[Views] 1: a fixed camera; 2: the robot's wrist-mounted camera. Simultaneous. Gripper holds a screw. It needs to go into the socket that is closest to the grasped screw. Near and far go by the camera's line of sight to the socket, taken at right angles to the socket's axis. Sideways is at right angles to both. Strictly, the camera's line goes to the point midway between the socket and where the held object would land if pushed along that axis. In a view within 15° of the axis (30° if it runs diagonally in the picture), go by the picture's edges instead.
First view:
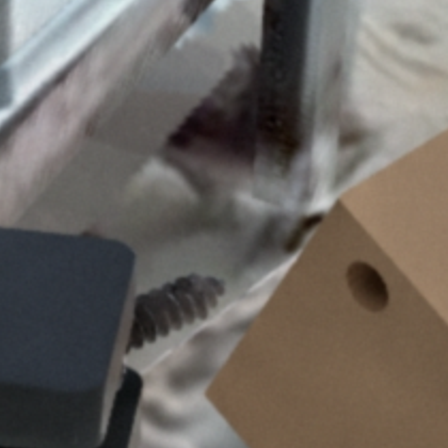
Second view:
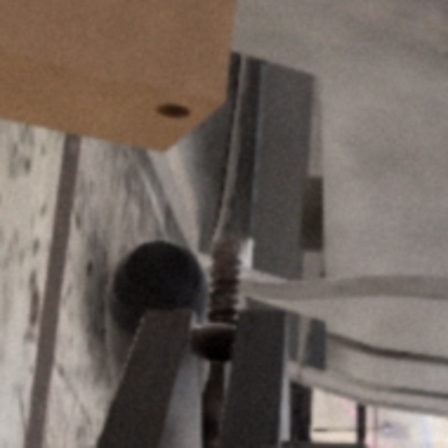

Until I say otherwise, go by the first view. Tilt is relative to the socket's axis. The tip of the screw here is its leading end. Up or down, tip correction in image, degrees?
Up 7°
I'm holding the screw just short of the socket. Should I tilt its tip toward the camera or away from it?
Away from the camera.
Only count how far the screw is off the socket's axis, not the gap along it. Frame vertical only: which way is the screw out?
Toward the top
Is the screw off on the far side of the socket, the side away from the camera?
No
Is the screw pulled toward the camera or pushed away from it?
pulled
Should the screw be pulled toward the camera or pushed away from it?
pushed
